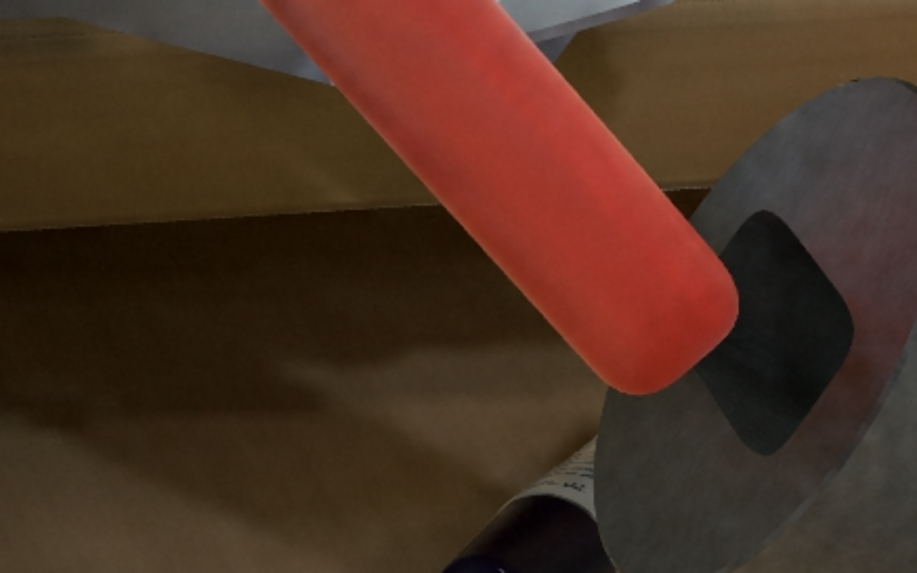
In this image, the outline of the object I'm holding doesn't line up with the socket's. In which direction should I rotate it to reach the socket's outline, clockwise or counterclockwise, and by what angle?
Clockwise, 2°.

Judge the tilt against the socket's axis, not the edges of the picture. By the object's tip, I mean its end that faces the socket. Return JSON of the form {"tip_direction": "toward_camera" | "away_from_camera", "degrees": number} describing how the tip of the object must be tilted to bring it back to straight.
{"tip_direction": "toward_camera", "degrees": 4}

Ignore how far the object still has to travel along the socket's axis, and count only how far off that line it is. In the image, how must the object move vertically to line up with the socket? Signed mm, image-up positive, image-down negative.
+5 mm

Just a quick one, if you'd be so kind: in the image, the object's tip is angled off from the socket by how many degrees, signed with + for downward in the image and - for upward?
+17°

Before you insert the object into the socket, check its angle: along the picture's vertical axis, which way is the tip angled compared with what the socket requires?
Down

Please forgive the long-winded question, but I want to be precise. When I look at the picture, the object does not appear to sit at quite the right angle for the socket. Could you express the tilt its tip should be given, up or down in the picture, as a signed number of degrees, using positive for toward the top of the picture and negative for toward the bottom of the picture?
+17°

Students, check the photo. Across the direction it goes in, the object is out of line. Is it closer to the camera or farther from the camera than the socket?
Farther

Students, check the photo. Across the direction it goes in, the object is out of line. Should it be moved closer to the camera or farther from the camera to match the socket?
Closer
